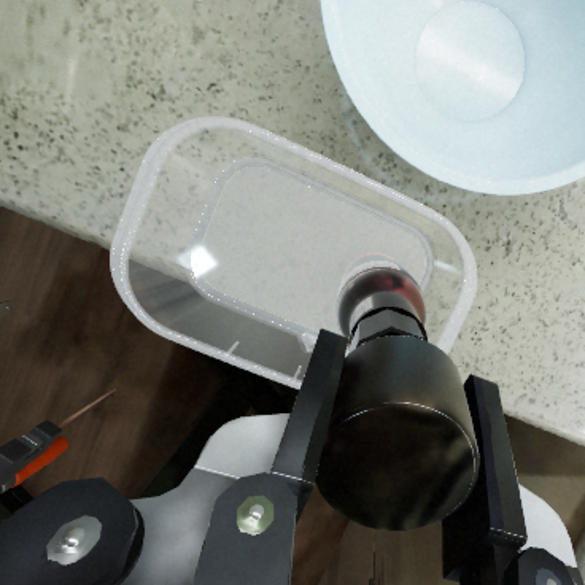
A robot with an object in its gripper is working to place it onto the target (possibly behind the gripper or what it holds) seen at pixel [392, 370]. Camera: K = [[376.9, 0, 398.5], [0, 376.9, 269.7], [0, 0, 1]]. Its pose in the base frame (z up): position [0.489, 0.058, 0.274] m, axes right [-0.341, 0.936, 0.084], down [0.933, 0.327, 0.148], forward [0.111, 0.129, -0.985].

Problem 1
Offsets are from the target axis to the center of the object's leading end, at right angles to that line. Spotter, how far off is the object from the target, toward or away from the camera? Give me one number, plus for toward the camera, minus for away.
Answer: +3.1 mm

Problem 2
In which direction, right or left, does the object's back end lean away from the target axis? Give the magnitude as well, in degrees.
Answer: left, 6°

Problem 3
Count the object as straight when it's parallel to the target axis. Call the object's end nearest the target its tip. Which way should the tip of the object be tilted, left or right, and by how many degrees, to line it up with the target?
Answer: Left, 6 degrees

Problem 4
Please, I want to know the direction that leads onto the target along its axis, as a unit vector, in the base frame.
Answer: [0.00, 0.00, -1.00]

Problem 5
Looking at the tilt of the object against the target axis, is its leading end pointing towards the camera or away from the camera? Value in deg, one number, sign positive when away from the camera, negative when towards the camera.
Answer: -10

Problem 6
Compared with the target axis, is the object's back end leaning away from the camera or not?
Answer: yes

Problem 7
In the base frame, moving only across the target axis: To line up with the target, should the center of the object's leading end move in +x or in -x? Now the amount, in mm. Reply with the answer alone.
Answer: +x, 2.9 mm

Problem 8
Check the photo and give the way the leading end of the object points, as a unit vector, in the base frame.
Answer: [-0.20, 0.02, -0.98]
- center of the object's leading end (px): (397, 392)
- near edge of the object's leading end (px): (386, 334)
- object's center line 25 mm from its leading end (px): (396, 471)
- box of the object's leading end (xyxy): [332, 334, 462, 444]
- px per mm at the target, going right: 3.2
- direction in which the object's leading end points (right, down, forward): [0.00, -0.33, 0.95]
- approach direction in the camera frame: [-0.08, -0.15, 0.99]
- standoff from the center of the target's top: 21.0 mm
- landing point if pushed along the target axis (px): (391, 361)
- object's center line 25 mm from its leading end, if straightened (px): (407, 451)
